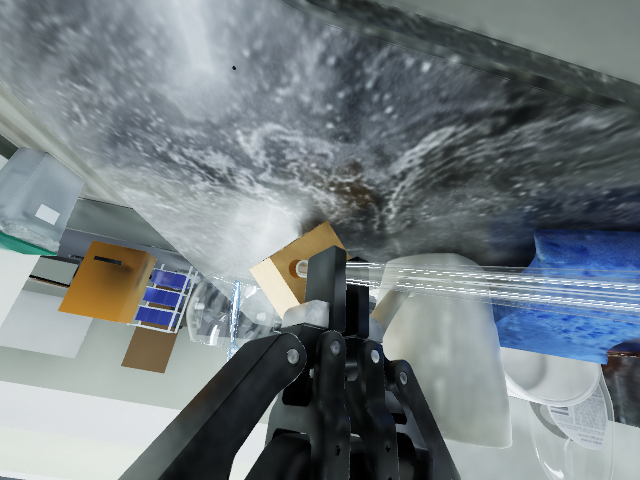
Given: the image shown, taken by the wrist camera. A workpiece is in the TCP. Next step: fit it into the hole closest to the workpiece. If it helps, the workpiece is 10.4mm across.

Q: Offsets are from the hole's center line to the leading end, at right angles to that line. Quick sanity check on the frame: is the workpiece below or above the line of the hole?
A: Below
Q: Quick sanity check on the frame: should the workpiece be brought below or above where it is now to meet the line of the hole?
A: Above
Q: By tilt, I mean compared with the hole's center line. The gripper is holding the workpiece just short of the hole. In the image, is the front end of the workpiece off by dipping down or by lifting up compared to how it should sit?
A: up
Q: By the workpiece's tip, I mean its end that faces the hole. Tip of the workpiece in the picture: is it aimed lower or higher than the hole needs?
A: higher
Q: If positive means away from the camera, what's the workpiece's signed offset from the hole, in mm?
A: +2 mm
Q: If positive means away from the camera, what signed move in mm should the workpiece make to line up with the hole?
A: -2 mm
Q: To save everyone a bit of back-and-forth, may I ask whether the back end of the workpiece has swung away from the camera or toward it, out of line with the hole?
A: Away
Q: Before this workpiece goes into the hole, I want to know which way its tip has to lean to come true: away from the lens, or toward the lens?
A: Away from the lens
